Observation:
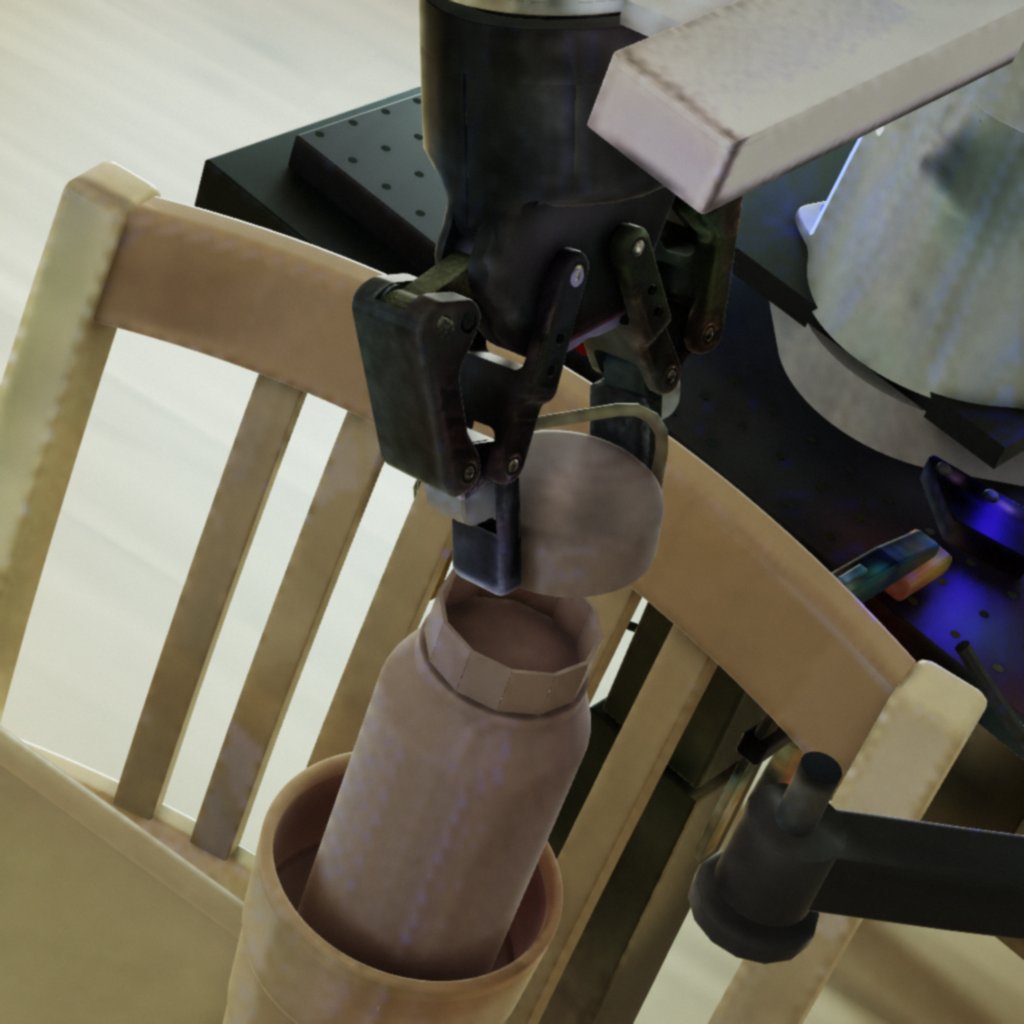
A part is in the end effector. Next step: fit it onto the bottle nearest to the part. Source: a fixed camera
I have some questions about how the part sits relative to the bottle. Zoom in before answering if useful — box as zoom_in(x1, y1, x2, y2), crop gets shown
zoom_in(290, 380, 710, 800)
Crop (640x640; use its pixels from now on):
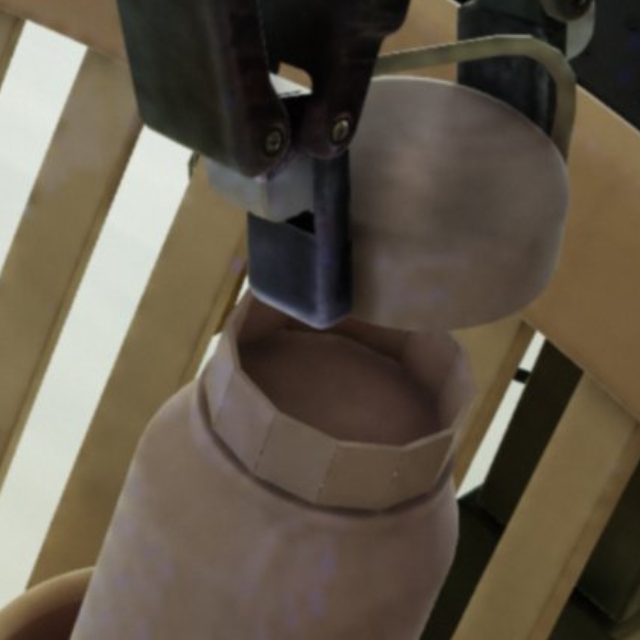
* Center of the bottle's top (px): (352, 356)
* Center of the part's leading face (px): (408, 237)
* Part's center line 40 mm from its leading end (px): (434, 71)
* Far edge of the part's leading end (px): (441, 153)
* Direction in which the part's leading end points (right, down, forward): [-0.11, 0.79, 0.60]
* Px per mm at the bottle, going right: 4.9
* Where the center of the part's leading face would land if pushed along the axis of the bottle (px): (356, 369)
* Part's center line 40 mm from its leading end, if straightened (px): (468, 84)
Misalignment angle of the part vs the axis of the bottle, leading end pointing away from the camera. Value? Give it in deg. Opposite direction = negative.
-1
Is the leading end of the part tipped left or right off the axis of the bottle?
Right
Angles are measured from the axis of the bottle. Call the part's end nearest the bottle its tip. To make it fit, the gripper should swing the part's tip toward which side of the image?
Left
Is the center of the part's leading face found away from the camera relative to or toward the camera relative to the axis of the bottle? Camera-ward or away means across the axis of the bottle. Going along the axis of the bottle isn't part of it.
Toward
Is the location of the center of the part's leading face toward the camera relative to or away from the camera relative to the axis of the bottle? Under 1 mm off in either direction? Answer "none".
Toward
